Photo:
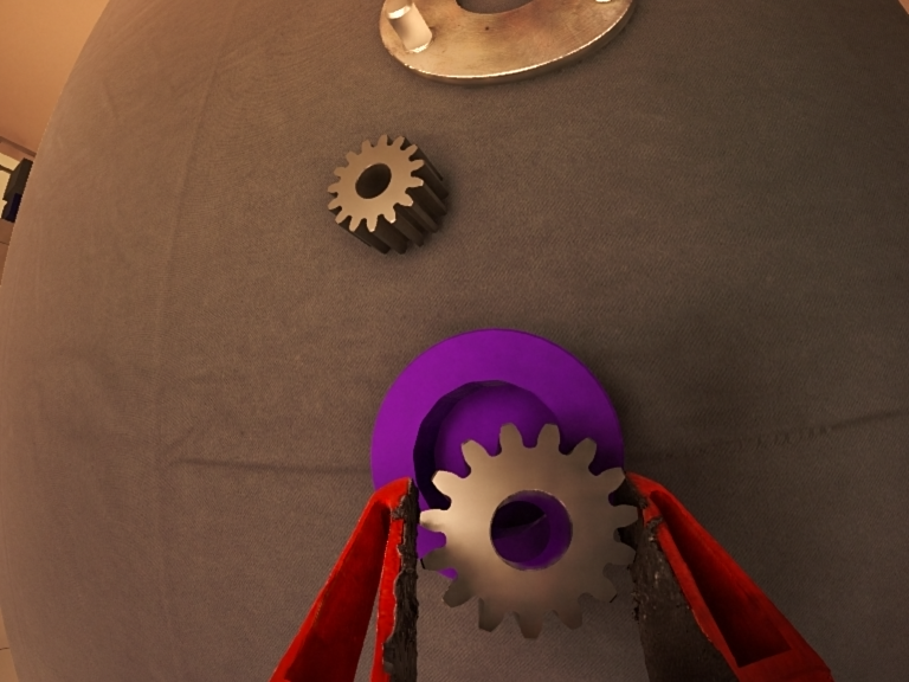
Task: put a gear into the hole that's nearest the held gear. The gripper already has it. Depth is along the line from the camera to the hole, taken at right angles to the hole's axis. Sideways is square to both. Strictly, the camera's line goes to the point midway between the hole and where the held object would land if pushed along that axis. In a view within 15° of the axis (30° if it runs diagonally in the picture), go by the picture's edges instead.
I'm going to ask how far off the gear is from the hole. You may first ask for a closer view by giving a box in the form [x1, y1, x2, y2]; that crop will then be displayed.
[280, 262, 700, 682]
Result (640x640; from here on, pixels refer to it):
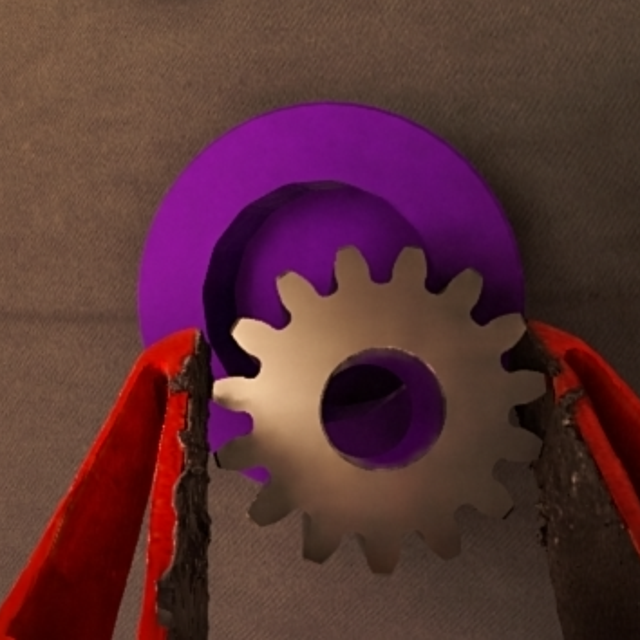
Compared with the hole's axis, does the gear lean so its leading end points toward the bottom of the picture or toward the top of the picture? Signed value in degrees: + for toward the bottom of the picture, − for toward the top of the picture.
+3
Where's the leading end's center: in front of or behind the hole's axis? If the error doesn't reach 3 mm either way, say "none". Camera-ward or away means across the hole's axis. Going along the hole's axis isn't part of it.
none
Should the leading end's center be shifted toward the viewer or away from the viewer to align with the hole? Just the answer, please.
away
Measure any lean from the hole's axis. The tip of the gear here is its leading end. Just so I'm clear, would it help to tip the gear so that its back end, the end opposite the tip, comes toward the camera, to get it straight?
No
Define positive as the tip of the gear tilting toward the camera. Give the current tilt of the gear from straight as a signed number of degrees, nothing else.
-21
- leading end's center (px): (364, 411)
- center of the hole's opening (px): (315, 302)
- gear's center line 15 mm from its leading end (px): (374, 409)
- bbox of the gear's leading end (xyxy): [228, 281, 495, 541]
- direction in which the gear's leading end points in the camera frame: [0.05, 0.40, 0.91]
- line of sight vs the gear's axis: 5 degrees
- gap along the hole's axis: 10.5 mm
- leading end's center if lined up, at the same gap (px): (297, 306)
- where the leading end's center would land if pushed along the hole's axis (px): (377, 398)
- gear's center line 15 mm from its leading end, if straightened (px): (341, 433)
